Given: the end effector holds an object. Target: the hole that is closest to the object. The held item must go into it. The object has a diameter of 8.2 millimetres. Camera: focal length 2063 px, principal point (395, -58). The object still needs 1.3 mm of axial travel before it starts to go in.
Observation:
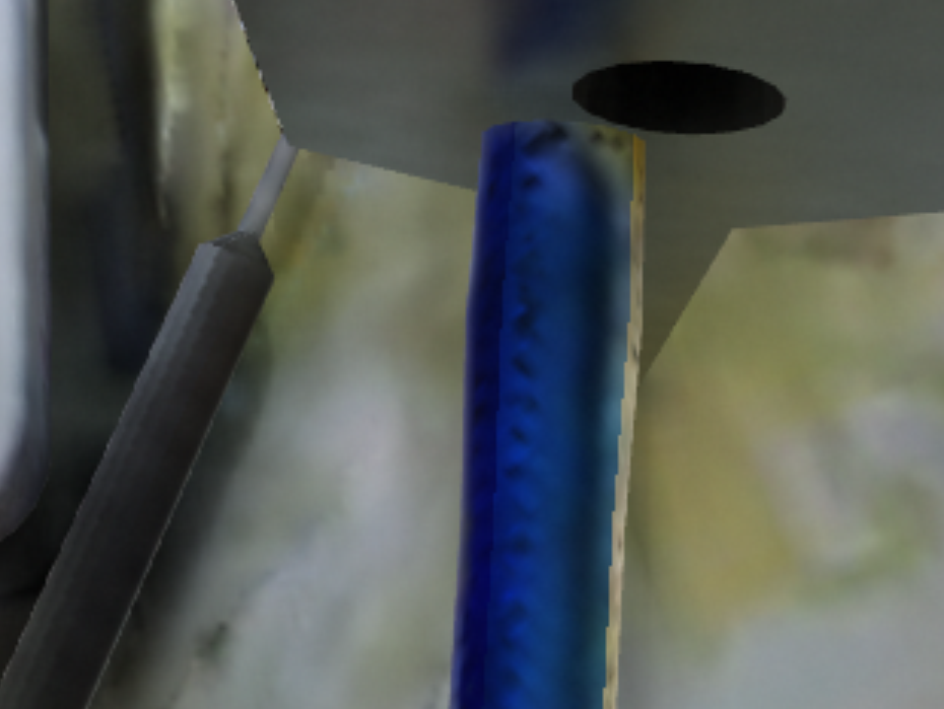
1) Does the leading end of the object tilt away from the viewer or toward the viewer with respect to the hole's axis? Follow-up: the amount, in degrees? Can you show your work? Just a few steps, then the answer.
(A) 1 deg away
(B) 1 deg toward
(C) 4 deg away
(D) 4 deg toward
If it were straight, the object would be seen about 72° from end-on
It's seen about 76° from end-on
Its tail end leans 76 - 72 = 4° away from the viewer, so its leading end points toward the viewer
=> D
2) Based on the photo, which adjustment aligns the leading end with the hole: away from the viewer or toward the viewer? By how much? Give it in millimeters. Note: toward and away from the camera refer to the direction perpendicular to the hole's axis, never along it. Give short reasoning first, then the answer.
Leading end at (563, 141), hole at (678, 99)
Gap along the axis ≈ 1.3 mm
Pushed straight in, it lands at (565, 115)
Its miss has a component of 23.6 px away from the viewer
Scale that way ≈ 6.96 px/mm
Offset = 23.6 / 6.96 = 3.4 mm
=> Toward, 3.4 mm
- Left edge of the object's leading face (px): (480, 136)
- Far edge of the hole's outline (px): (673, 133)
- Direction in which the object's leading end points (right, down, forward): [0.08, -0.94, 0.33]
